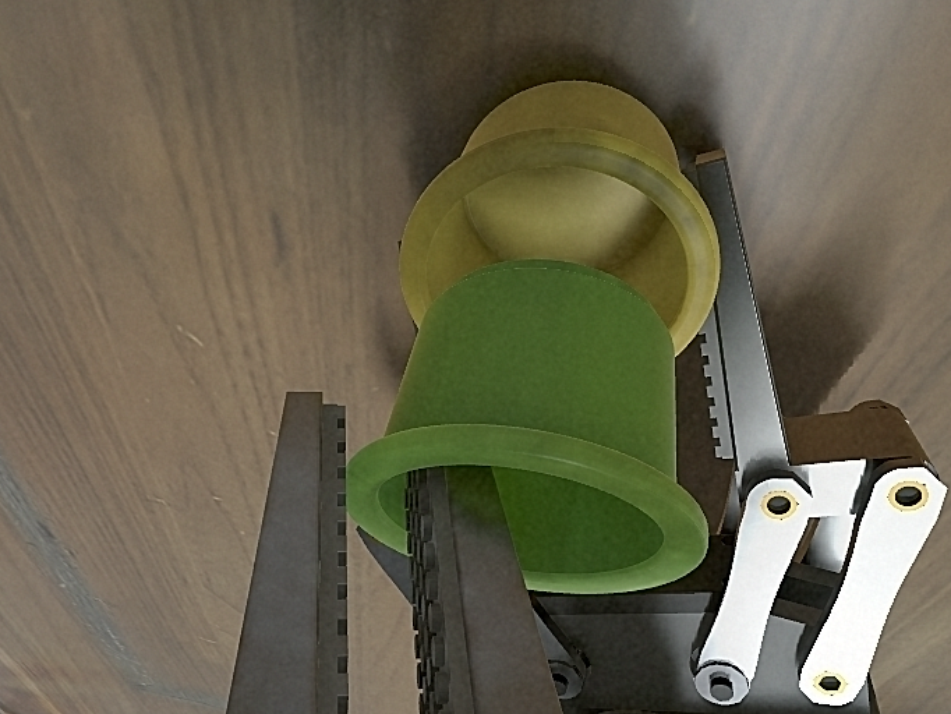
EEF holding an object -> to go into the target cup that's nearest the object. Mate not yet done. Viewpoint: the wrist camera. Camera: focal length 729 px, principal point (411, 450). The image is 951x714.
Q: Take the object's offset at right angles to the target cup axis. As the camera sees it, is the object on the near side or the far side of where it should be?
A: the near side

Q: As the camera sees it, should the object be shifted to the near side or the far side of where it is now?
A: the far side

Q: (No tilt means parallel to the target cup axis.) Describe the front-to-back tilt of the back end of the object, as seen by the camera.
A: Leaning away from the camera
